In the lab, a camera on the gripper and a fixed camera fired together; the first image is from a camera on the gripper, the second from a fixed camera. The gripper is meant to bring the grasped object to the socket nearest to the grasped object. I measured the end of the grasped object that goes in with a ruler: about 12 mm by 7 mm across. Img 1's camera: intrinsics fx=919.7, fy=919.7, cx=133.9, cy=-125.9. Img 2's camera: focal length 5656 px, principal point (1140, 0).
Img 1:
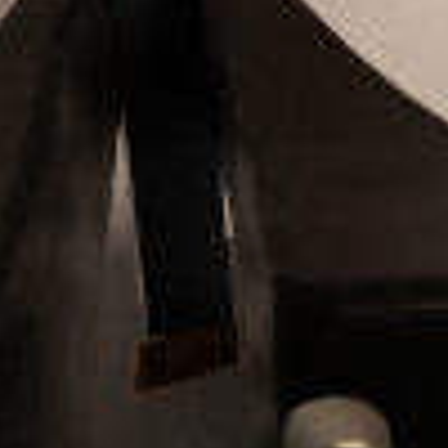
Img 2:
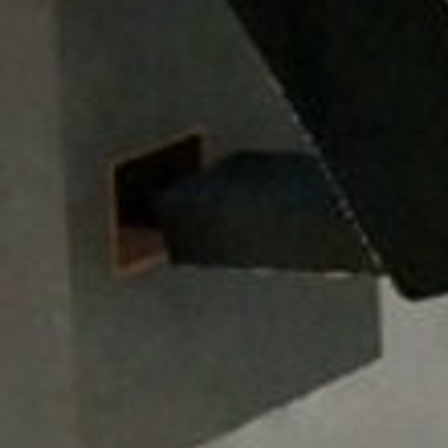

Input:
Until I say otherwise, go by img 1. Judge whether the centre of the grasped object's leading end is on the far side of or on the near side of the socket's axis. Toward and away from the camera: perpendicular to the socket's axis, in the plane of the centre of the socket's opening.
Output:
Near side

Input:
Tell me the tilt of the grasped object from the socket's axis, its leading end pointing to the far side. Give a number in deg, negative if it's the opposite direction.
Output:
10

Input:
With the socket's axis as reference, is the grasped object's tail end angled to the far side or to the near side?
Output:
Near side

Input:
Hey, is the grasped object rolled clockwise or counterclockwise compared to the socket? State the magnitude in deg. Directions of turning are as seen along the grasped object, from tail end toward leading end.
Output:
11 degrees counterclockwise

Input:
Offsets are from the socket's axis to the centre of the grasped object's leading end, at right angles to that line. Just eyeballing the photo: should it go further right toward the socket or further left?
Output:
It should go further left.
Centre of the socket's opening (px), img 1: (187, 354)
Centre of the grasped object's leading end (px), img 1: (186, 313)
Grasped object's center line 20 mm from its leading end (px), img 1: (174, 190)
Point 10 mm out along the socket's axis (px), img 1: (163, 293)
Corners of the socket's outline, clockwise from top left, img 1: (139, 344), (235, 316), (239, 364), (135, 394)
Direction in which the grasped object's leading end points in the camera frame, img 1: [0.10, 0.96, 0.27]
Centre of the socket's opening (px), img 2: (160, 200)
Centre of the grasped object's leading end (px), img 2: (203, 207)
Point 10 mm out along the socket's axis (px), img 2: (250, 209)
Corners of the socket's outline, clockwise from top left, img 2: (113, 166), (201, 131), (206, 233), (119, 271)
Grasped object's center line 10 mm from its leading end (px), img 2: (275, 211)
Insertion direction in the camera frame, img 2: [-0.92, -0.07, 0.39]
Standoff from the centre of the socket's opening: 6.2 mm
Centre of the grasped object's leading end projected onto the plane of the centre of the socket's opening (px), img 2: (147, 202)
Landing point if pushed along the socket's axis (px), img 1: (201, 351)

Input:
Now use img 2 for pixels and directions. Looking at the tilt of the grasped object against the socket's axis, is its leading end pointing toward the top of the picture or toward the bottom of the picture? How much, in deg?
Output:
2 degrees down

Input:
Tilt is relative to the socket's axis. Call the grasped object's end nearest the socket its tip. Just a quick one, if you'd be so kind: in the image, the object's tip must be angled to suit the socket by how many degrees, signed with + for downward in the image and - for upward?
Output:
-2°
